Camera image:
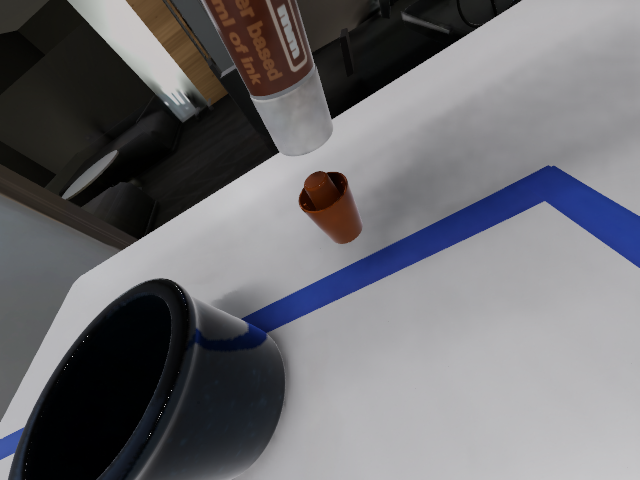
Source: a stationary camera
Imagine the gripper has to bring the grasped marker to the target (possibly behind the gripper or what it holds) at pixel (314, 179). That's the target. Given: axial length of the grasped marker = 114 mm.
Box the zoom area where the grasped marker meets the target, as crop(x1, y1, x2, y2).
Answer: crop(210, 0, 450, 240)
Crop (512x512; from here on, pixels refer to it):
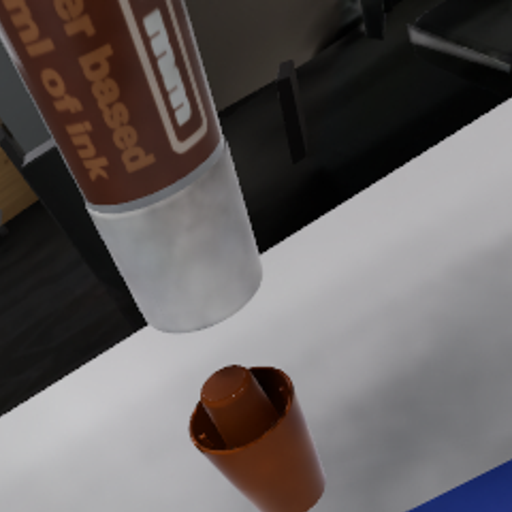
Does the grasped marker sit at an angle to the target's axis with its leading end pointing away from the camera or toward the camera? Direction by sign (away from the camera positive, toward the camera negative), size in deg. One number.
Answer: 5.0
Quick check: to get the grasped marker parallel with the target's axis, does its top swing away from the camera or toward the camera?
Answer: away
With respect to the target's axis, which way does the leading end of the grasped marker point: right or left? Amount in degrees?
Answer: 6.7° left
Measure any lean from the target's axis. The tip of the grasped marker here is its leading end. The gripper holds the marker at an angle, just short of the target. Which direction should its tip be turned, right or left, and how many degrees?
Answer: Right, 6.7 degrees
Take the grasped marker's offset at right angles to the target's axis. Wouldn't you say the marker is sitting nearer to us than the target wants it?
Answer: No
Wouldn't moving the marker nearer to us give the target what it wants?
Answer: Yes
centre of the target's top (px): [223, 382]
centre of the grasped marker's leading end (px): [202, 291]
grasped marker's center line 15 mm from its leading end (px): [157, 180]
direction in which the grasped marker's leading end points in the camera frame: [0.30, 0.53, 0.79]
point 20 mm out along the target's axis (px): [151, 268]
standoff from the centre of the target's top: 12 mm
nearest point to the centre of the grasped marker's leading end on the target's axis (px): [183, 319]
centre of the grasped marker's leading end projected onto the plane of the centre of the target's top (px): [238, 356]
